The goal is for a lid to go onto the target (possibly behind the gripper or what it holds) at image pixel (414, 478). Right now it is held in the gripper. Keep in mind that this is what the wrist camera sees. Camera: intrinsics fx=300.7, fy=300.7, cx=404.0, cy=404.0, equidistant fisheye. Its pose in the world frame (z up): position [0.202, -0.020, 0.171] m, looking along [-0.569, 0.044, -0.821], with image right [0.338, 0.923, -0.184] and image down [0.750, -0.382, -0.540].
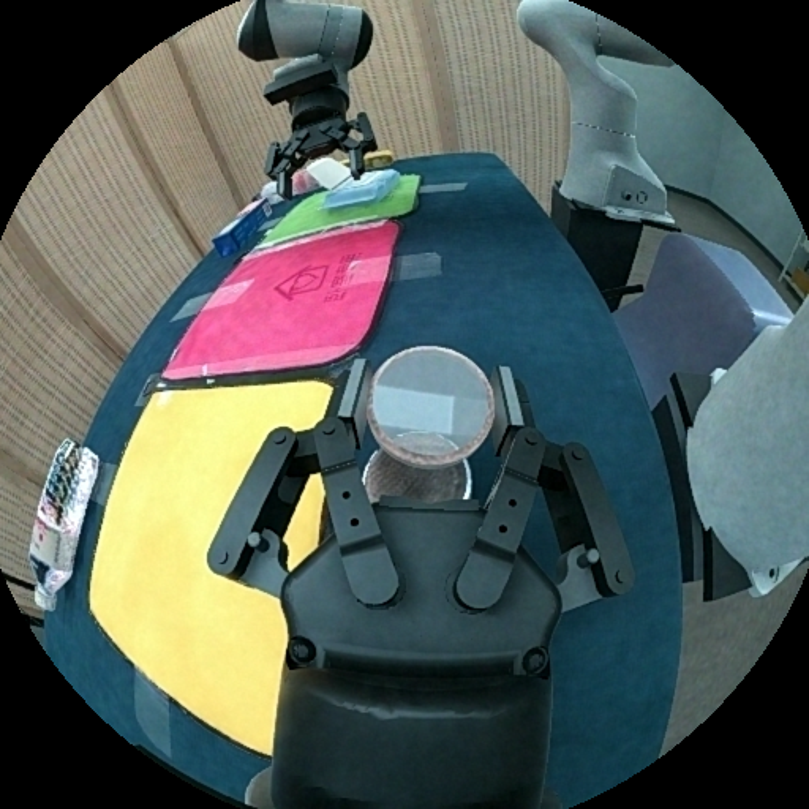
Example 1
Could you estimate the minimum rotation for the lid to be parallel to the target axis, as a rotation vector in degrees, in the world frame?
[6, -12, 0]

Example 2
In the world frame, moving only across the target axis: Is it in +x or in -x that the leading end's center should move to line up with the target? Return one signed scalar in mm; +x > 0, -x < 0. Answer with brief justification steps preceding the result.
Move right ≈ -17.5 mm, along [0.11, 0.99, 0.00]
Move away from the camera ≈ -23.4 mm, along [-0.99, 0.11, 0.00]
x: -17.5 × 0.11 + -23.4 × -0.99 = 21.2 mm
Final answer: 21.2

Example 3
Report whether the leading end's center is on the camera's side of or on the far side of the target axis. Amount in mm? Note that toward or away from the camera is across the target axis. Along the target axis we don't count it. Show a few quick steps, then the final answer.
Leading end at (429, 407), target at (414, 478)
Gap along the axis ≈ 22.1 mm
Pushed straight on, it lands at (434, 429)
Its miss has a component of 40.5 px away from the camera
Scale that way ≈ 1.73 px/mm
Offset = 40.5 / 1.73 = 23.4 mm
Final answer: Far side, 23.4 mm

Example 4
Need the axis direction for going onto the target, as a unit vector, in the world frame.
[0.00, 0.00, -1.00]

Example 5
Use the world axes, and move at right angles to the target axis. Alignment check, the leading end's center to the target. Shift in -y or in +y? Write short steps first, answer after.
Move right ≈ -17.5 mm, along [0.11, 0.99, 0.00]
Move away from the camera ≈ -23.4 mm, along [-0.99, 0.11, 0.00]
y: -17.5 × 0.99 + -23.4 × 0.11 = -19.9 mm
Final answer: -y

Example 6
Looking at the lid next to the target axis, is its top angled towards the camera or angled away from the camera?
Towards

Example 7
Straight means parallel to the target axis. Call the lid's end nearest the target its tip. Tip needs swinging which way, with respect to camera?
Toward the camera.

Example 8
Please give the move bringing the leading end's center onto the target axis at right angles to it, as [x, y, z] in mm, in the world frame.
[21.4, -19.9, 0.0]

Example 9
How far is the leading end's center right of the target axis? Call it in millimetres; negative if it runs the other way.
17.5

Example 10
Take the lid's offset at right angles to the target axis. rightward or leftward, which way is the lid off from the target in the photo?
rightward
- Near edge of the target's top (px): (428, 528)
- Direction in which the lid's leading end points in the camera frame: [0.02, 0.41, 0.91]
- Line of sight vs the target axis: 21°
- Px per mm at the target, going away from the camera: 1.8
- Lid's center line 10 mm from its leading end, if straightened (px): (427, 396)
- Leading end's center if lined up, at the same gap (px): (406, 462)
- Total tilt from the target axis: 13°
